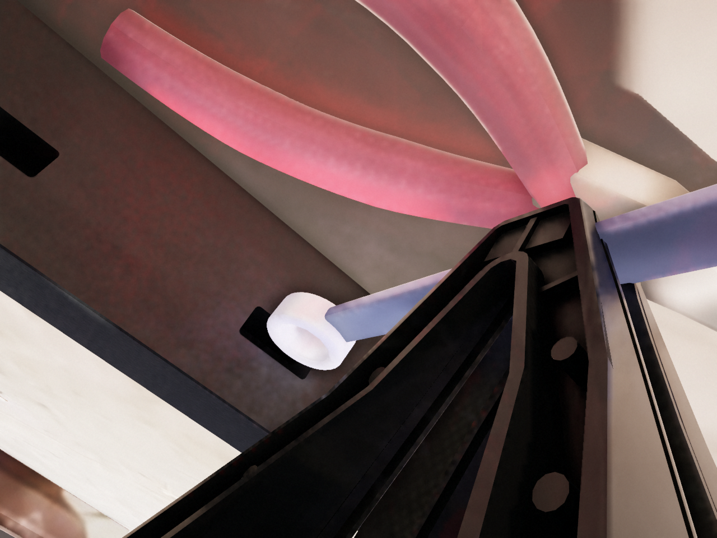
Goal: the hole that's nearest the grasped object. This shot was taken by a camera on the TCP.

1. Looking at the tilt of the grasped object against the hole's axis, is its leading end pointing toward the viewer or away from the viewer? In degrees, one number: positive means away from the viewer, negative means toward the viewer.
-4
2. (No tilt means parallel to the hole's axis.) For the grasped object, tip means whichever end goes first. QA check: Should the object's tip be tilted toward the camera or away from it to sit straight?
The tip should be tilted 4° away from the camera.
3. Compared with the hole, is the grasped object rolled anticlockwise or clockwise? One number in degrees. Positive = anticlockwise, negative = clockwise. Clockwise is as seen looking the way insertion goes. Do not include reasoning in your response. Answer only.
-2
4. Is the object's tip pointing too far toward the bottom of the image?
No
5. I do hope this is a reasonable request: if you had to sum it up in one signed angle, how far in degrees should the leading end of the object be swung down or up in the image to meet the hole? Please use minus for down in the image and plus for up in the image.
-4°
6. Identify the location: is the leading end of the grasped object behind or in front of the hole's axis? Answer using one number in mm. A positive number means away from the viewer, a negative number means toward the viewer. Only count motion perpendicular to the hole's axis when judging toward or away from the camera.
0.1
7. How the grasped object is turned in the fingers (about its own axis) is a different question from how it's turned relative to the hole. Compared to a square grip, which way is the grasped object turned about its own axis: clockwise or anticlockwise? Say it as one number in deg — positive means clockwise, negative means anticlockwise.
1
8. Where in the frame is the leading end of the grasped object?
(288, 338)
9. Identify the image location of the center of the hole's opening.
(280, 343)
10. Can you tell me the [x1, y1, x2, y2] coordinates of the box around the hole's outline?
[238, 303, 320, 381]
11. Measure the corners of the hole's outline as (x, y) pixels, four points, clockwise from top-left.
(256, 303), (320, 352), (304, 381), (238, 332)
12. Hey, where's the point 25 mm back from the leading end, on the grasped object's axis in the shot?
(361, 319)
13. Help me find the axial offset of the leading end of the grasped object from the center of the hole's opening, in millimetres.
3.8
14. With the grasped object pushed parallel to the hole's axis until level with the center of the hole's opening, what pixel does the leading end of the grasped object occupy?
(280, 341)
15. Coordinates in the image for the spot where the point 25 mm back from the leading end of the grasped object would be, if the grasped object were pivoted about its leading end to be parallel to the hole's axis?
(350, 313)
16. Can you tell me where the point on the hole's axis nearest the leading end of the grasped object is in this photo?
(288, 339)
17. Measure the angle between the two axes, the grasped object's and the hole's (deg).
6
